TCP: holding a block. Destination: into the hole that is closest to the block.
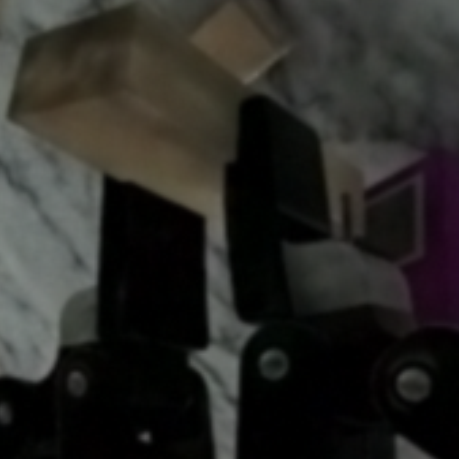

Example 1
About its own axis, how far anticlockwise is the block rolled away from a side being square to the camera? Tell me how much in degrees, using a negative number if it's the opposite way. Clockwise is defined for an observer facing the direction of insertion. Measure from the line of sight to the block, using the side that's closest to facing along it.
34

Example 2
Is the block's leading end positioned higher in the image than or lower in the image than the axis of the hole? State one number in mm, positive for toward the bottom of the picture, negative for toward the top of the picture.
0.3

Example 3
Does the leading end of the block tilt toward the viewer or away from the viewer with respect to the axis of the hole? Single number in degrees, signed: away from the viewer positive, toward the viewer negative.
25

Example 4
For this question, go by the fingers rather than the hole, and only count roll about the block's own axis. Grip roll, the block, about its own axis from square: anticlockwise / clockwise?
Clockwise

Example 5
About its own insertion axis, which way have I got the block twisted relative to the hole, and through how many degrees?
Clockwise, through 5 degrees.

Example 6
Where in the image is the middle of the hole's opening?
(368, 238)

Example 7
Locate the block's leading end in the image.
(314, 212)

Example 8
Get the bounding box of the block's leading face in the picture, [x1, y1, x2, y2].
[265, 171, 365, 249]

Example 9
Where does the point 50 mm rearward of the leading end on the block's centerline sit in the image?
(173, 129)

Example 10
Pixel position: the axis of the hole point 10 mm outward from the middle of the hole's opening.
(337, 222)

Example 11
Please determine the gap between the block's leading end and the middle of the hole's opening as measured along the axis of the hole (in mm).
16.3 mm

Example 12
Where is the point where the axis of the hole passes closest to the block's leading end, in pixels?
(316, 211)

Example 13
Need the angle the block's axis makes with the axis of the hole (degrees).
25°
